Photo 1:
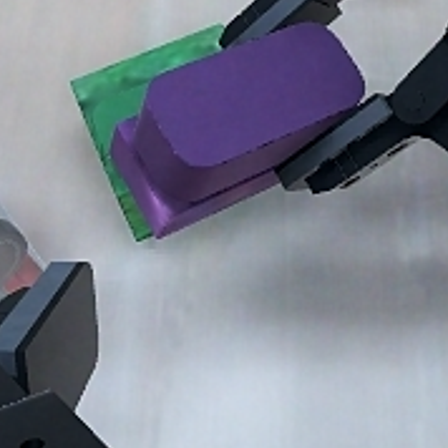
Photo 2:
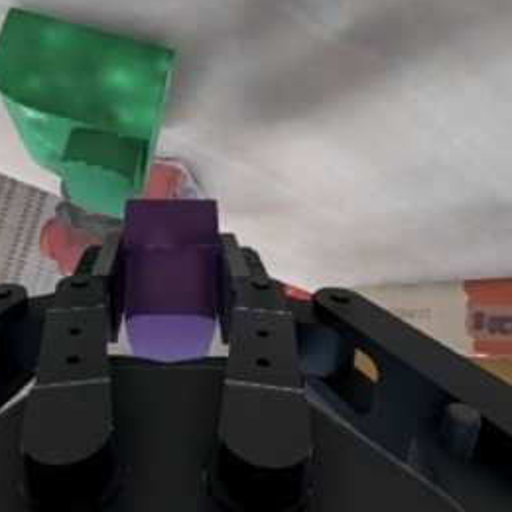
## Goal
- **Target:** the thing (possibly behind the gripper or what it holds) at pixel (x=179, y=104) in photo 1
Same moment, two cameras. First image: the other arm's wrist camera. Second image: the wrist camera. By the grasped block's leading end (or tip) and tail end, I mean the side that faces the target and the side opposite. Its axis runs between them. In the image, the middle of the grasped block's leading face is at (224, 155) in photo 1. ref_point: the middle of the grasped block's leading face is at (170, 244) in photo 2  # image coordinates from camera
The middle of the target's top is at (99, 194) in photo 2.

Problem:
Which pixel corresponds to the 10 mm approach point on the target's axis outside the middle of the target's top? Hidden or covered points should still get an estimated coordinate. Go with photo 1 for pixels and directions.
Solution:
(174, 87)

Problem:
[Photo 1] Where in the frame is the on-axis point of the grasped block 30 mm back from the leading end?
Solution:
(251, 106)

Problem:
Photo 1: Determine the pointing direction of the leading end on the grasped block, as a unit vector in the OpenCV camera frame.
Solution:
[-0.27, 0.42, 0.87]

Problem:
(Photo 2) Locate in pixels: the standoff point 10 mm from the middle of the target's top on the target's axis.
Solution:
(92, 217)

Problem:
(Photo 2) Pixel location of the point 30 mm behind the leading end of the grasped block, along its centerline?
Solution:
(170, 319)

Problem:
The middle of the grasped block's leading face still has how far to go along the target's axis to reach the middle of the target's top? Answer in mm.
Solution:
14.1 mm

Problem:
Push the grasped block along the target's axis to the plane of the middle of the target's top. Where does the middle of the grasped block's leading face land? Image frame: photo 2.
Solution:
(178, 211)

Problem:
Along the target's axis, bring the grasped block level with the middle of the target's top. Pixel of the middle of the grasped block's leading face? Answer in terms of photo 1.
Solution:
(228, 177)

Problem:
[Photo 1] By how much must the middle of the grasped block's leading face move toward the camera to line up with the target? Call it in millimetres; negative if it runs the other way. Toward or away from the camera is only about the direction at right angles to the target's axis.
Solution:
-31.3

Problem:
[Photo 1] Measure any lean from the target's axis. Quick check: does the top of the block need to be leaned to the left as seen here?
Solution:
Yes.

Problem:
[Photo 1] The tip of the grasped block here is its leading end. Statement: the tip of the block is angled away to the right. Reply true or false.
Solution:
false

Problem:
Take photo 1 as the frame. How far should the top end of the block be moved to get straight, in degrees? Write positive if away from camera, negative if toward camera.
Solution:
+7°

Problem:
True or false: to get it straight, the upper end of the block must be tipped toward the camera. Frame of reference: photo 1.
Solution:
False

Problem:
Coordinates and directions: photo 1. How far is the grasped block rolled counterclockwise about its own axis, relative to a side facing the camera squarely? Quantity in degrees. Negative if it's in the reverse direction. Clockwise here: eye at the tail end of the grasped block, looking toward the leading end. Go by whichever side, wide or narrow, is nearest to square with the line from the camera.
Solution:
-34

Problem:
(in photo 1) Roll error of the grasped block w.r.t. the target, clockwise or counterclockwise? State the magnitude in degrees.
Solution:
counterclockwise, 7 degrees

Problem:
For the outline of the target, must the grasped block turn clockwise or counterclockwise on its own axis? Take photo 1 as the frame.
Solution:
clockwise
